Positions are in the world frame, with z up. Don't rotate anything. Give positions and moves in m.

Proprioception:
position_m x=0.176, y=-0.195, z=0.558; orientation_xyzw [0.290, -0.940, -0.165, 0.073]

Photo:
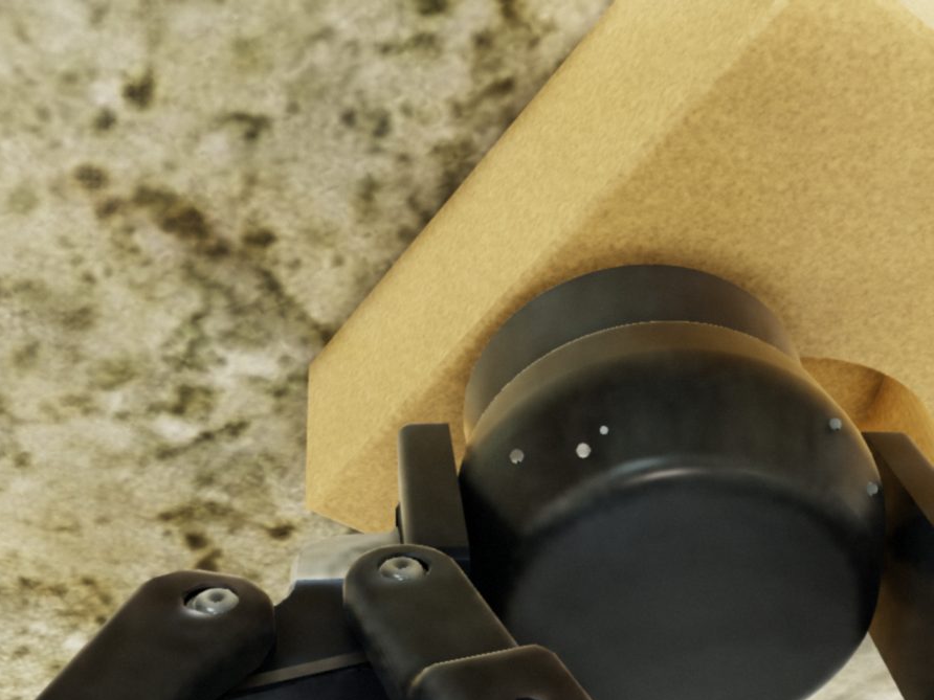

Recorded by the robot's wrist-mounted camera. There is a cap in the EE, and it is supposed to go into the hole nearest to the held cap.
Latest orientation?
[0.290, -0.940, -0.165, 0.073]
